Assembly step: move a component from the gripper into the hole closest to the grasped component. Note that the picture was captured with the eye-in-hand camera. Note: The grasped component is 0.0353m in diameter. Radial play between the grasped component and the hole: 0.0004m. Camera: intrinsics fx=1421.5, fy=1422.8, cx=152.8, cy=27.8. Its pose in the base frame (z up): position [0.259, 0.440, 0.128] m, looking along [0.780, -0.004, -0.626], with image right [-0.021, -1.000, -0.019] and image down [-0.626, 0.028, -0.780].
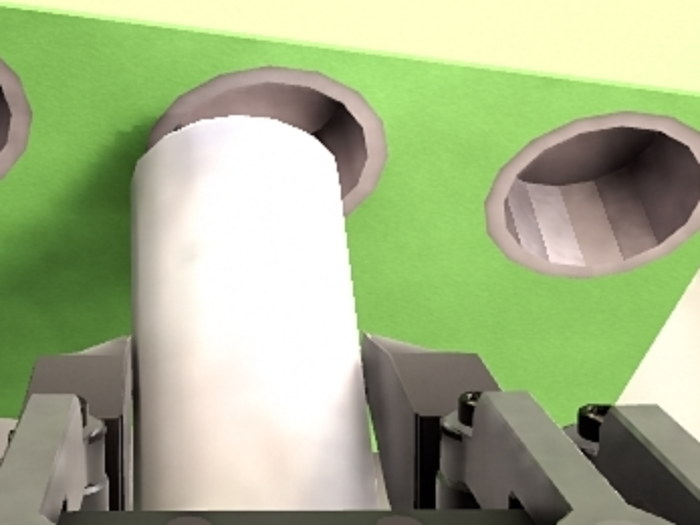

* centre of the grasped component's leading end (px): [233, 171]
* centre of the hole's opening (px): [265, 159]
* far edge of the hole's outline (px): [272, 229]
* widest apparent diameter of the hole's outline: 205 px
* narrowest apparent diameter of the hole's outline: 146 px
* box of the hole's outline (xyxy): [162, 81, 368, 230]
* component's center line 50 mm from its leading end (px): [252, 444]
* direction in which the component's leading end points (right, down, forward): [-0.02, -0.76, 0.65]
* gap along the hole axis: 0.74 cm
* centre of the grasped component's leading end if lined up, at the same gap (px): [269, 188]
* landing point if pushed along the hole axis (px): [231, 141]
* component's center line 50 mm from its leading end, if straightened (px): [255, 412]
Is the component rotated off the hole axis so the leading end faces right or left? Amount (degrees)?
right, 1°
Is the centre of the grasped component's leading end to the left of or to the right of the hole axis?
left
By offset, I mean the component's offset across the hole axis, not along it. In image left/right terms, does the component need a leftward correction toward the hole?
No
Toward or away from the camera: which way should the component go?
Away from the camera
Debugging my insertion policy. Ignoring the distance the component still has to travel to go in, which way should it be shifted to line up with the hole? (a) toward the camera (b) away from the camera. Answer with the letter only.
b
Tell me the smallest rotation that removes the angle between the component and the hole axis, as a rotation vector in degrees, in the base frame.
[0, 10, 0]
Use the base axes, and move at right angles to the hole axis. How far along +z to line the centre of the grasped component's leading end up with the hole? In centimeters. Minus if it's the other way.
-0.46
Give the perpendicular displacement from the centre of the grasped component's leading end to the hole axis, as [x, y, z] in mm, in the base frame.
[0.0, -6.3, -4.6]
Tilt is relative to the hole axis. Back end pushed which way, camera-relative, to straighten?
Toward the camera.
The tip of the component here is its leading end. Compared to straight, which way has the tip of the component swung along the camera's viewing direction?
Toward the camera
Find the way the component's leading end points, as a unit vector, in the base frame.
[0.98, -0.01, 0.18]
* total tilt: 10°
